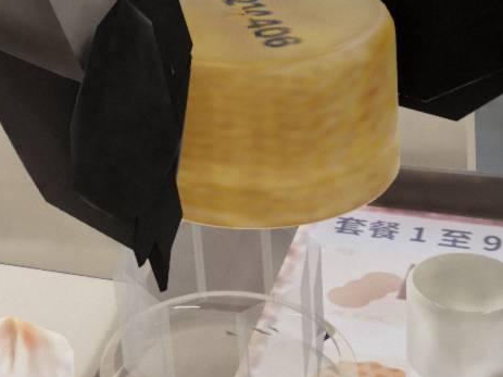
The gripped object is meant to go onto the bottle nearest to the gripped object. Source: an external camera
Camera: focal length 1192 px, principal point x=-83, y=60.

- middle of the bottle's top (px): x=216, y=258
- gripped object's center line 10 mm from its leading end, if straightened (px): x=250, y=80
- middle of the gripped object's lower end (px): x=254, y=163

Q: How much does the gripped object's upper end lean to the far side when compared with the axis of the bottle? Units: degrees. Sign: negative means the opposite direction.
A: 3

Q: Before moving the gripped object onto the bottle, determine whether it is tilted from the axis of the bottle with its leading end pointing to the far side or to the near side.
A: near side
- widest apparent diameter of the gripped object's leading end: 281 px
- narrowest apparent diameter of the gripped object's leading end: 122 px
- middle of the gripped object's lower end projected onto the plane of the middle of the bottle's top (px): x=260, y=269

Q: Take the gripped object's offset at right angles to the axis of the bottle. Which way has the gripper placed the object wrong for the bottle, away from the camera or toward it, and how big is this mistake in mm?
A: Toward the camera, 2.4 mm.
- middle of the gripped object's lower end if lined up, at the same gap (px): x=209, y=155
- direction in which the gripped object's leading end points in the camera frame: [0.15, 0.93, 0.35]
